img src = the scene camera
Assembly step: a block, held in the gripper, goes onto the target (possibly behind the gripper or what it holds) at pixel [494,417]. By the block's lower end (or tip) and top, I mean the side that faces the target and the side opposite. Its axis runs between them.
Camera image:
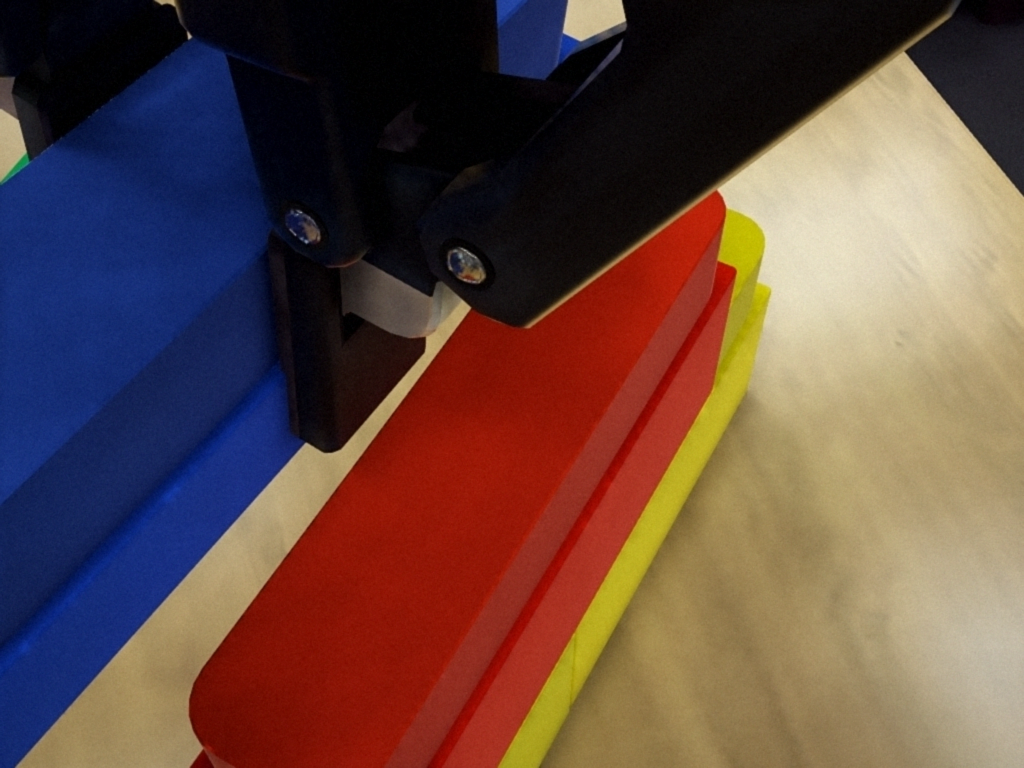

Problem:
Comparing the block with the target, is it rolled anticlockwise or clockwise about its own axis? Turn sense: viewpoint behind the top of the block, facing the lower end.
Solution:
Clockwise
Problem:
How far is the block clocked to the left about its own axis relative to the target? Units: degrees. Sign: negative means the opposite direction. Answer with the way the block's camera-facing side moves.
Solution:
3
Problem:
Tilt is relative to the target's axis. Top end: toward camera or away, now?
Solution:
toward
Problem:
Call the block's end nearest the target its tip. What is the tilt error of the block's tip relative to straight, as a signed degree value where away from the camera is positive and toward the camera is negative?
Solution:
+2°
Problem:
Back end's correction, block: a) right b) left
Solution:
b
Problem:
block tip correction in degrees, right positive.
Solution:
6
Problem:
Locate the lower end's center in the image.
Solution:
(250, 347)
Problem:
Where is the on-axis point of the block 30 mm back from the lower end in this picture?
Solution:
(232, 195)
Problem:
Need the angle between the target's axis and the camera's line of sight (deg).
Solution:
35°
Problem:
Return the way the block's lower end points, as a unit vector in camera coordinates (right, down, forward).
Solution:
[-0.10, 0.58, 0.81]
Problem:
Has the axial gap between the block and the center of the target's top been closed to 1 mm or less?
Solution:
No
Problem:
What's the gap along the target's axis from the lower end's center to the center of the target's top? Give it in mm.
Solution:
18.1 mm
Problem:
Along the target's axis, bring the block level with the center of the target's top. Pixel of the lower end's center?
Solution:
(271, 422)
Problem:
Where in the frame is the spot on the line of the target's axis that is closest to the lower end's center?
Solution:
(491, 342)
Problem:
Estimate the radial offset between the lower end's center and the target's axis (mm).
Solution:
33.3 mm
